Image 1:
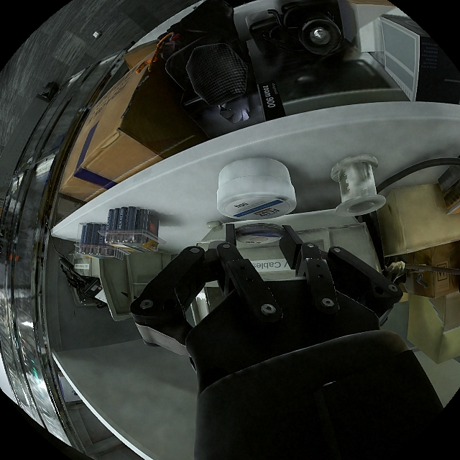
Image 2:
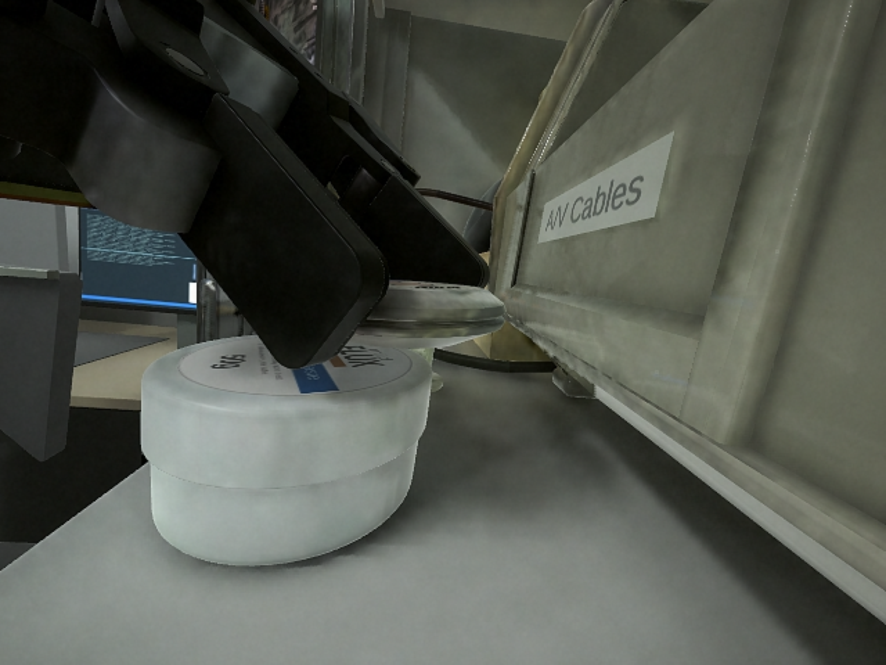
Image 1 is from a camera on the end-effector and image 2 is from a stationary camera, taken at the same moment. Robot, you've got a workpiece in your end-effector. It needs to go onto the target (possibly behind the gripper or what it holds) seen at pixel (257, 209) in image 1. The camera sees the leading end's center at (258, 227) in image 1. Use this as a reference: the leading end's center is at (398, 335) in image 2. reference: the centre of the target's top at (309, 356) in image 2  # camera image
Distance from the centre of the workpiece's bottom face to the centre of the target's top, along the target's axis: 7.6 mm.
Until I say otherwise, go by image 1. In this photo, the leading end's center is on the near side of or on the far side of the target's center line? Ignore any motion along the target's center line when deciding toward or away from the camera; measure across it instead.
far side

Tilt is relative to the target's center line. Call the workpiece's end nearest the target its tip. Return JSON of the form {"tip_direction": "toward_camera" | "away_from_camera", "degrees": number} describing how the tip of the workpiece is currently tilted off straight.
{"tip_direction": "away_from_camera", "degrees": 2}

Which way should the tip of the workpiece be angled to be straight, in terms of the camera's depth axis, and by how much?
Toward the camera, 2°

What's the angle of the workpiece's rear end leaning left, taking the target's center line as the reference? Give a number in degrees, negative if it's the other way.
1
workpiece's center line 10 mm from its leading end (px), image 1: (258, 238)
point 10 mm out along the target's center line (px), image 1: (258, 222)
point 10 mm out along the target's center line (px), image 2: (311, 311)
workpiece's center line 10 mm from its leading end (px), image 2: (400, 286)
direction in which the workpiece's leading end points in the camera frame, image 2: [-0.06, 0.98, 0.17]
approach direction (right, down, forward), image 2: [-0.10, 0.98, 0.16]
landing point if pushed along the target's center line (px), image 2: (395, 370)
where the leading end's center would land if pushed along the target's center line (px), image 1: (257, 218)

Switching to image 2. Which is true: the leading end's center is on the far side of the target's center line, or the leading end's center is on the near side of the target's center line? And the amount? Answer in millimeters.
near side, 9.2 mm

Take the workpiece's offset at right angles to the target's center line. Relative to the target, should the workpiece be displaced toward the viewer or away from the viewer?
Away from the viewer
